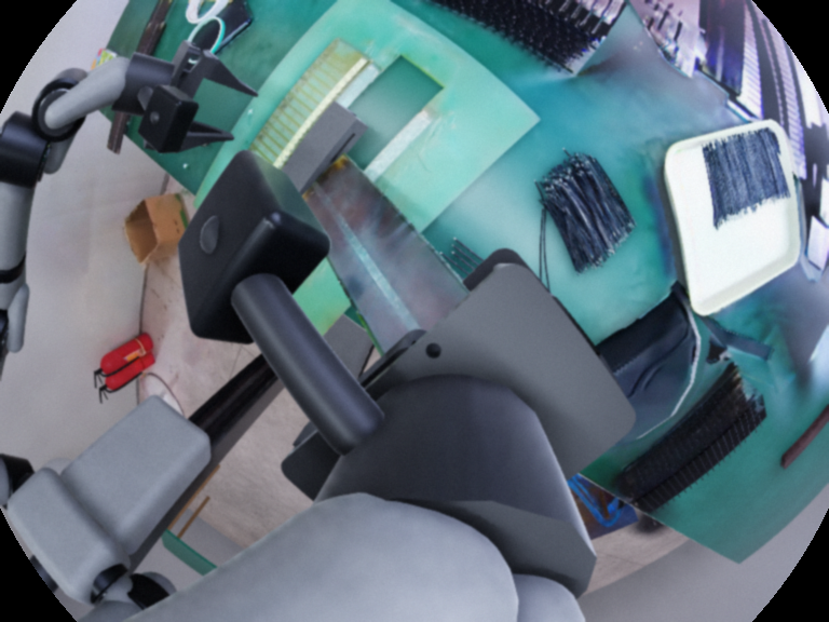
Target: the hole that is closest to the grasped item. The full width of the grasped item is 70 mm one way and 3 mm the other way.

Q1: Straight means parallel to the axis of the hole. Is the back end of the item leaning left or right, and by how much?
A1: Left, 2.5°

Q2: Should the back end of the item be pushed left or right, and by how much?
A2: Right, 2.5°

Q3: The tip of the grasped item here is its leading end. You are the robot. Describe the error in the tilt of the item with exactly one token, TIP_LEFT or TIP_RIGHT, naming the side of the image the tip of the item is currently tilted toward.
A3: TIP_RIGHT

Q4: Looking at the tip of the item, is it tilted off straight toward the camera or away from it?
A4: Away

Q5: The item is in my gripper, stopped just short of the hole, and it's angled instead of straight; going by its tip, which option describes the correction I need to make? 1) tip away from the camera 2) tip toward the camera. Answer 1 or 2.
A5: 2

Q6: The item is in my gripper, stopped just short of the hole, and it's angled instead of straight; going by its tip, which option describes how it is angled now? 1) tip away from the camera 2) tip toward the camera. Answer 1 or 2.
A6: 1

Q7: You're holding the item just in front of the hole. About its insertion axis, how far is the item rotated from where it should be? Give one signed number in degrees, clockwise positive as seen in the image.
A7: +9.6°

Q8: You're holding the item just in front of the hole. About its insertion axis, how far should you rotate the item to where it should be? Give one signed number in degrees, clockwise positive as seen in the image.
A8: -9.6°

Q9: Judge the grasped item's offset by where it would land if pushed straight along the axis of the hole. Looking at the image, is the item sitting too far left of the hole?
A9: Yes

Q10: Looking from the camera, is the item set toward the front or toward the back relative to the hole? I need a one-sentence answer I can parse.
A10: It is set toward the back.

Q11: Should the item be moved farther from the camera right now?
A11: No

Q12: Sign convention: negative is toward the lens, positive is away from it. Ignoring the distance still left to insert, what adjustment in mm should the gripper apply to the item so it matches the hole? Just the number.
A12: -6.4
